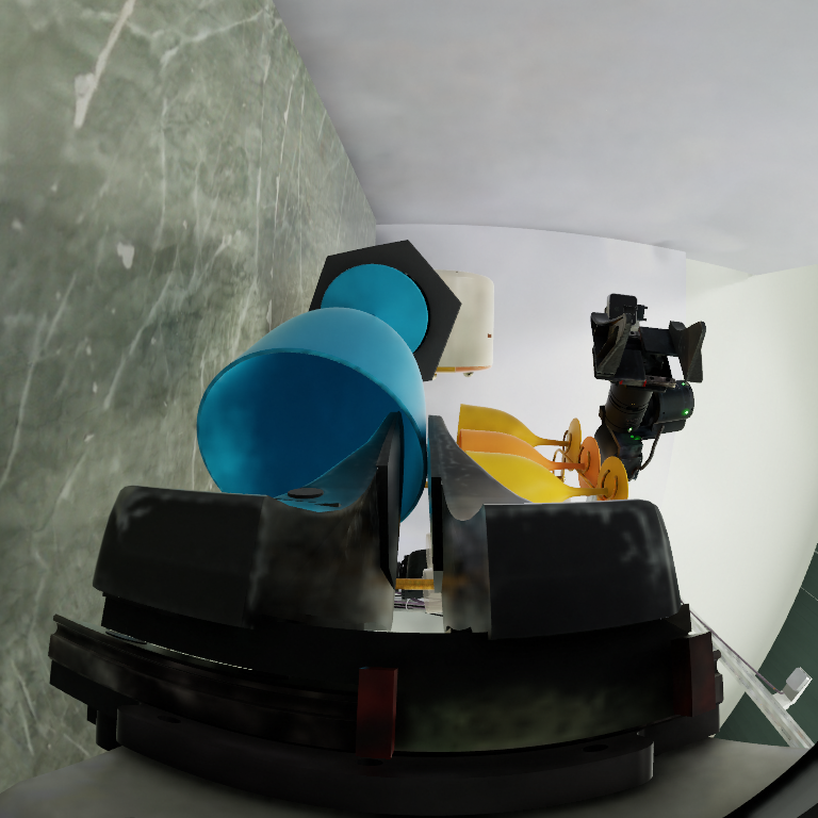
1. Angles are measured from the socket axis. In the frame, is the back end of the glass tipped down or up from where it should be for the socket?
down
